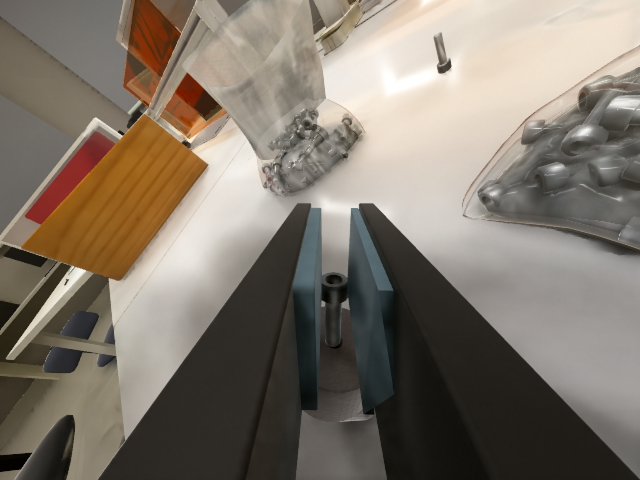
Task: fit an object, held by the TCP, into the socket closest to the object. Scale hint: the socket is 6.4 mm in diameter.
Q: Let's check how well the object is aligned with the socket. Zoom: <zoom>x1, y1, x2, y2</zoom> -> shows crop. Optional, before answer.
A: <zoom>260, 280, 400, 420</zoom>
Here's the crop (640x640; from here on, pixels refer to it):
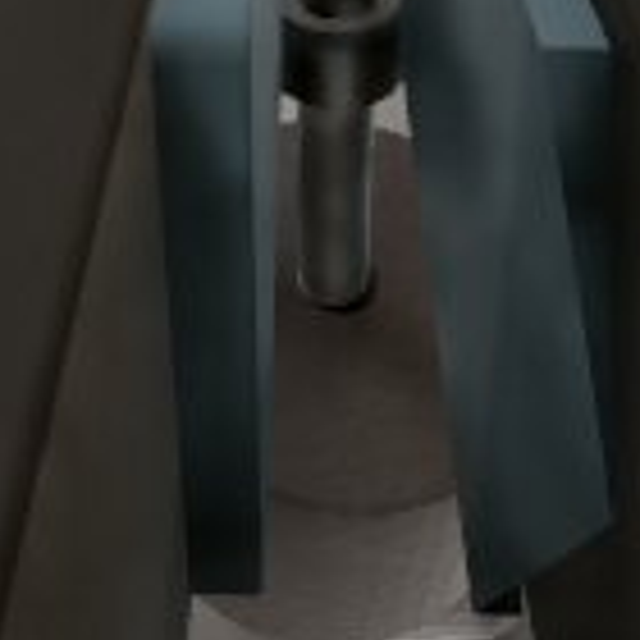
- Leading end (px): [332, 280]
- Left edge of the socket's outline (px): [300, 270]
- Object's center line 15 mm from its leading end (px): [335, 126]
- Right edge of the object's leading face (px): [367, 285]
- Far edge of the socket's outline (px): [344, 245]
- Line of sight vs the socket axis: 37°
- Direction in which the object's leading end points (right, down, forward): [0.01, 0.92, 0.39]
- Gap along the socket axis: 2.6 mm
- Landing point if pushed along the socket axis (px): [329, 301]
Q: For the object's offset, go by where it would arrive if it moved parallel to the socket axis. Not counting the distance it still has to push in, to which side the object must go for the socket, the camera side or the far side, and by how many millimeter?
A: To the far side, 2.2 mm.
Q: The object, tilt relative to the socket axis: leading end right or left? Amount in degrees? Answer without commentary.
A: 5° right
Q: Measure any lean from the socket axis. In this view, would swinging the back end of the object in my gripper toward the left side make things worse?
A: Yes
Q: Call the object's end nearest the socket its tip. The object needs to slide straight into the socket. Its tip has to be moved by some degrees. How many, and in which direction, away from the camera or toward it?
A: 6 degrees, away from the camera.
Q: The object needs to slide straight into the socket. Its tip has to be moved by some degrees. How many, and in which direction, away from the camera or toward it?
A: 6 degrees, away from the camera.
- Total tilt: 8°
